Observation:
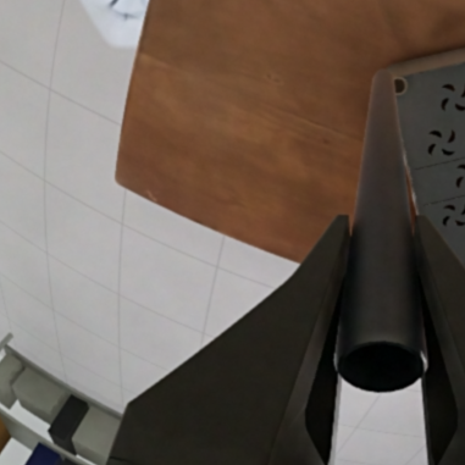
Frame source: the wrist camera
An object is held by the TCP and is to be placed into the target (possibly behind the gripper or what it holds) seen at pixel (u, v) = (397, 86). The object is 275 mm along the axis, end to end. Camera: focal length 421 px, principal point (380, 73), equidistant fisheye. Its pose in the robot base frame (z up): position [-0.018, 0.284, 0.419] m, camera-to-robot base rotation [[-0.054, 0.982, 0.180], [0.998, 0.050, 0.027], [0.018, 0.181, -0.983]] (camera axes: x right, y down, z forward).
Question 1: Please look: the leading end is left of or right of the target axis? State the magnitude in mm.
left, 13.8 mm
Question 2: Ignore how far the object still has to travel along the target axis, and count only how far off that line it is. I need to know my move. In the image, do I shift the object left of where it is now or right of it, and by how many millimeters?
Right of it, 13.8 mm
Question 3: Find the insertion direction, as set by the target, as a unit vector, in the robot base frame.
[0.00, 0.00, -1.00]
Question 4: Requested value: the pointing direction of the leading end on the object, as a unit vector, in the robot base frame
[0.01, 0.02, -1.00]
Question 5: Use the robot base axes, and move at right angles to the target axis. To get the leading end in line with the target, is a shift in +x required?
yes
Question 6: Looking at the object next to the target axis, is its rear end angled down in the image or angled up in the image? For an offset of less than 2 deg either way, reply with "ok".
ok
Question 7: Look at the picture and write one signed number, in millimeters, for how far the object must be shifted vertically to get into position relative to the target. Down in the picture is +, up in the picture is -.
+15.3 mm
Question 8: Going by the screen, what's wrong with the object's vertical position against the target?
It's high
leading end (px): (383, 76)
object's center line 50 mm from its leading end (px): (383, 90)
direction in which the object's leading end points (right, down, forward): [0.01, -0.17, 0.99]
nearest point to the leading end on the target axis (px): (400, 95)
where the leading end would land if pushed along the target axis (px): (382, 68)
